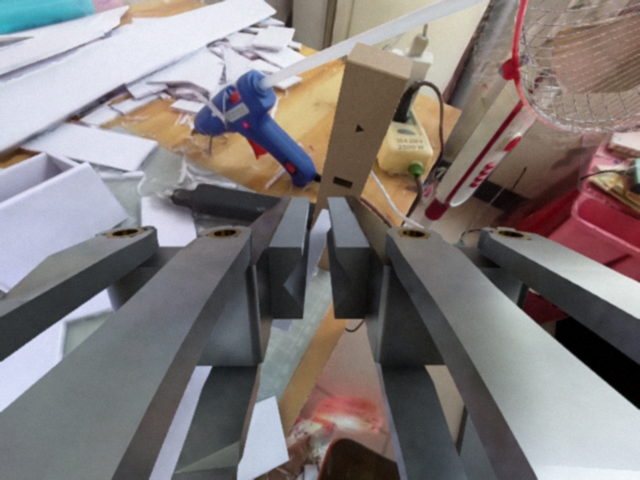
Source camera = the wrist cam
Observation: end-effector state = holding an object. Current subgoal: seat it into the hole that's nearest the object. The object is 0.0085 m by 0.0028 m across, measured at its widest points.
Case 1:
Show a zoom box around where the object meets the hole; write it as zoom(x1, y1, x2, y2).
zoom(230, 130, 370, 270)
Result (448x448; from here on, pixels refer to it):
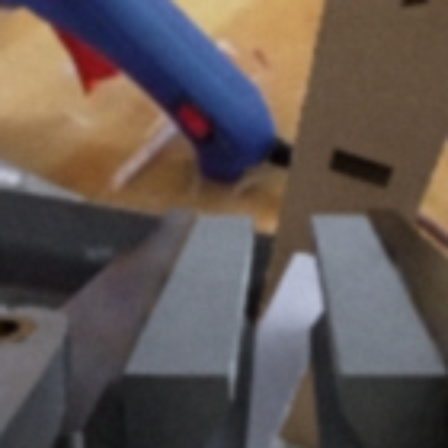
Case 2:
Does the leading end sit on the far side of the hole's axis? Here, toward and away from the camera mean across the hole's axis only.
Yes
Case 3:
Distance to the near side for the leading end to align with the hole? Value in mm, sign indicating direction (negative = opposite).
4.3
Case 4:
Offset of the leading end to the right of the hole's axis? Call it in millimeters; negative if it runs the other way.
-0.6
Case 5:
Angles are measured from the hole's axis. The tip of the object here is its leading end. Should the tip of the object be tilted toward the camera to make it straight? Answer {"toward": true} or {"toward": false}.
{"toward": true}
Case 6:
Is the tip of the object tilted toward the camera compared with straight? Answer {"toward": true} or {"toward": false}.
{"toward": false}
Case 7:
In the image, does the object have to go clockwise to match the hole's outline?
Yes.
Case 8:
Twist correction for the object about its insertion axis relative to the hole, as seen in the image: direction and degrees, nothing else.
clockwise 9°
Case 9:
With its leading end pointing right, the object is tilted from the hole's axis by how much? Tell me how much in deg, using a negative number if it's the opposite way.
2
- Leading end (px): [320, 263]
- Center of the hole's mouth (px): [360, 168]
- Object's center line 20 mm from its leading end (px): [281, 348]
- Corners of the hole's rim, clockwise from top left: [333, 147], [393, 168], [386, 188], [327, 169]
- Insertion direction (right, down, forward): [0.29, -0.77, 0.56]
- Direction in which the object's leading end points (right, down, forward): [0.30, -0.68, 0.66]
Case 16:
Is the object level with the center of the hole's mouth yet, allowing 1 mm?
No
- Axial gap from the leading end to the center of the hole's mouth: 19.1 mm
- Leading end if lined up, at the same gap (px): [330, 248]
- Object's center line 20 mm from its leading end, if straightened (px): [283, 361]
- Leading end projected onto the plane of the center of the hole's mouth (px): [350, 184]
